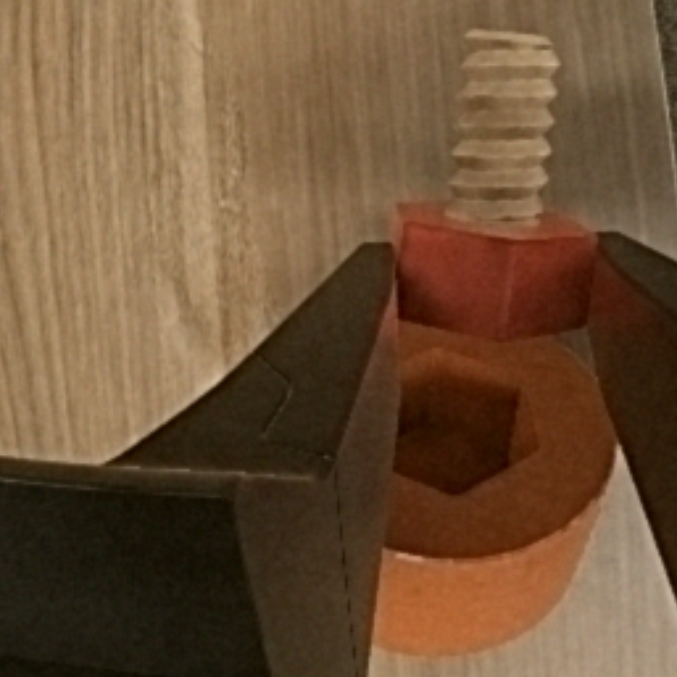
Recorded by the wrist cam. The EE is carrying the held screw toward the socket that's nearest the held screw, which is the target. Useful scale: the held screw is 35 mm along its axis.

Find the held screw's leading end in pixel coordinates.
(482,309)

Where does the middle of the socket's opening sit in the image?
(445,416)

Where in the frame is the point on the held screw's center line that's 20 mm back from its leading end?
(500,156)

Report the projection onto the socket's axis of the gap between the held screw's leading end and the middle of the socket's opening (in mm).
33.7 mm

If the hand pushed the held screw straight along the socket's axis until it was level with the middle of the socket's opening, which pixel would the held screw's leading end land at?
(458,469)

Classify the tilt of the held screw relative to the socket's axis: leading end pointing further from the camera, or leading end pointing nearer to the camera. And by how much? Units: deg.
nearer, 25°

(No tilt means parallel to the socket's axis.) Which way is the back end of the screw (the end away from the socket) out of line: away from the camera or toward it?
Away from the camera

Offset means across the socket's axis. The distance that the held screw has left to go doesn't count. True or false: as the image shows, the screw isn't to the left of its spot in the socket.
True

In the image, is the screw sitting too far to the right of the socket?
Yes

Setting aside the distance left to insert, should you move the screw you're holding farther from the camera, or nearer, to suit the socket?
Farther
